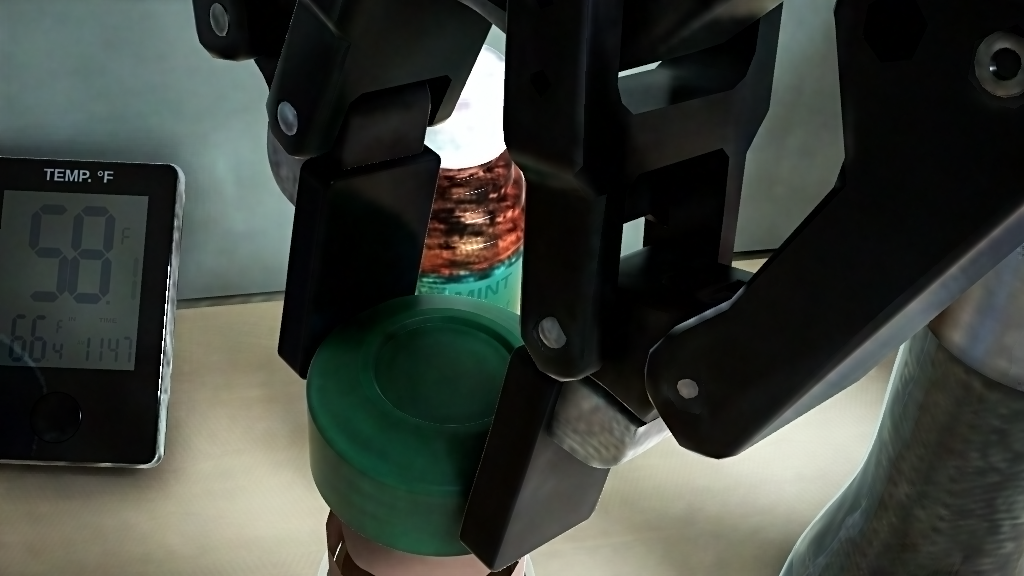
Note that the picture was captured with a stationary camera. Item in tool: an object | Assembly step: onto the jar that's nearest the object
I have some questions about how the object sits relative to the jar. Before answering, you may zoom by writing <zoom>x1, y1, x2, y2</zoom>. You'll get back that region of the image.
<zoom>230, 196, 610, 576</zoom>
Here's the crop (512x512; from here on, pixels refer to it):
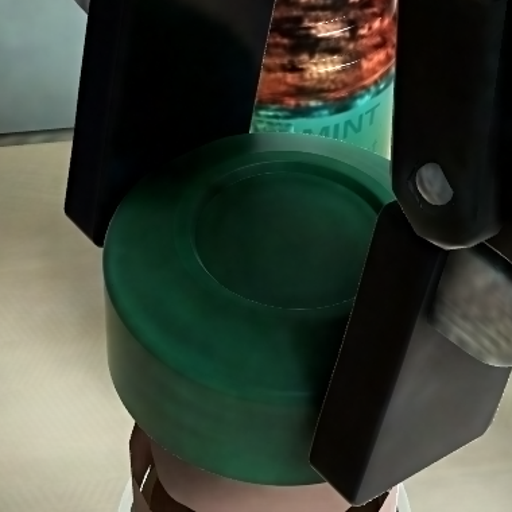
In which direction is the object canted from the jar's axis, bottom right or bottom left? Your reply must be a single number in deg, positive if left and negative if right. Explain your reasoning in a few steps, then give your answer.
Bottom at [279, 346]
10 mm back along its center line: [286, 288]
If it were straight, that would be at [280, 289]
The difference has a component of 5.5 px right
At about 8.79 px/mm, that's 5.5 / 8.79 = 0.6 mm
Its top leans asin(0.6 / 10) = 3° that way, so its bottom points left
Final answer: 3
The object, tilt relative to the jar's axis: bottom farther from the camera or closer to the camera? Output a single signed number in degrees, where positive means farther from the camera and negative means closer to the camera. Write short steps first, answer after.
Bottom at [279, 346]
10 mm back along its center line: [286, 288]
If it were straight, that would be at [280, 289]
The difference has a component of 0.4 px farther from the camera
At about 6.5 px/mm, that's 0.4 / 6.5 = 0.1 mm
Its top leans asin(0.1 / 10) = 1° that way, so its bottom points closer to the camera
Final answer: -1
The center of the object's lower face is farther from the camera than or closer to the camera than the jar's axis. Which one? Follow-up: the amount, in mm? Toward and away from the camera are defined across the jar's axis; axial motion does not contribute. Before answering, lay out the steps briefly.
Bottom at [279, 346], jar at [266, 439]
Gap along the axis ≈ 24.0 mm
Pushed straight on, it lands at [276, 469]
Its miss has a component of 30.3 px closer to the camera
Scale that way ≈ 6.34 px/mm
Offset = 30.3 / 6.34 = 4.8 mm
Final answer: Closer, 4.8 mm
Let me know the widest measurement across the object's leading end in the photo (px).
342 px
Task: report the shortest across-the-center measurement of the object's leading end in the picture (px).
260 px
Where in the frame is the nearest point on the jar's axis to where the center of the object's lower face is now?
[268, 315]
